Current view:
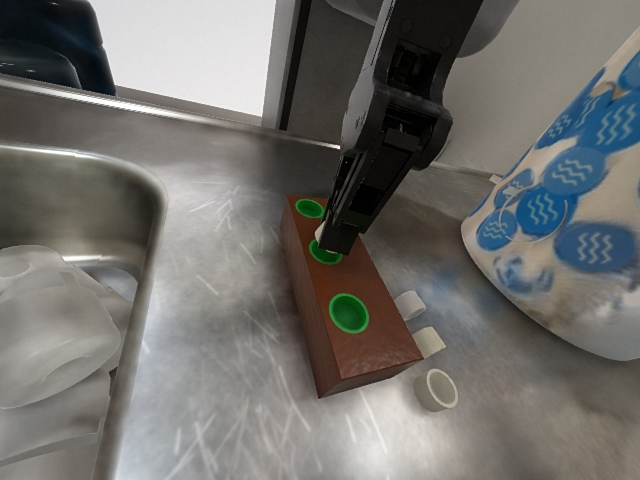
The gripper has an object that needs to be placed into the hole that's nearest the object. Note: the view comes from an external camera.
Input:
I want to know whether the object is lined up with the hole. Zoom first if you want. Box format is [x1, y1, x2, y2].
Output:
[260, 200, 360, 300]
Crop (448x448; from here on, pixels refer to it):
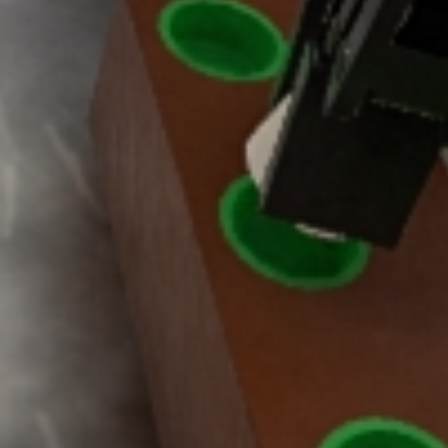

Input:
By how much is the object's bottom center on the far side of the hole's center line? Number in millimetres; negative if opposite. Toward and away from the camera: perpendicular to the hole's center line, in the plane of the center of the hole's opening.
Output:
-3

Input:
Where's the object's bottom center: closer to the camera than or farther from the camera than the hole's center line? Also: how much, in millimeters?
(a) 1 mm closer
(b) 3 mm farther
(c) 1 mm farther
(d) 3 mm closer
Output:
d

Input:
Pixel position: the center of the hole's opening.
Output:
(295, 226)

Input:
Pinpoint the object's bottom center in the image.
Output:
(296, 189)

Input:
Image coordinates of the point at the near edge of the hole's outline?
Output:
(275, 271)

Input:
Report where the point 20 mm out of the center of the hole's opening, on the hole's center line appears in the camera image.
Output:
(343, 125)

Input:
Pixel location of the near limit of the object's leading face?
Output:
(286, 223)

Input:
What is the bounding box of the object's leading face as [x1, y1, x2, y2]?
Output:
[242, 138, 349, 243]

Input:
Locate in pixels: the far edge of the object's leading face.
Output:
(305, 159)

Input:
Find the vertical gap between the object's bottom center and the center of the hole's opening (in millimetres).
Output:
9 mm

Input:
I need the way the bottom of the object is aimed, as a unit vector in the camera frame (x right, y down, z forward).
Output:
[-0.61, 0.65, 0.45]

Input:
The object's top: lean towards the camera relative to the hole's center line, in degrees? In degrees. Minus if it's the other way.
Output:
-14

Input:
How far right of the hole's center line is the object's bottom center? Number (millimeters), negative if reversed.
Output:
-2

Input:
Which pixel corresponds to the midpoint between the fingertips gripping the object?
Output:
(327, 166)

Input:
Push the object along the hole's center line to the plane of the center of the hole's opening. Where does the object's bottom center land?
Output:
(277, 231)
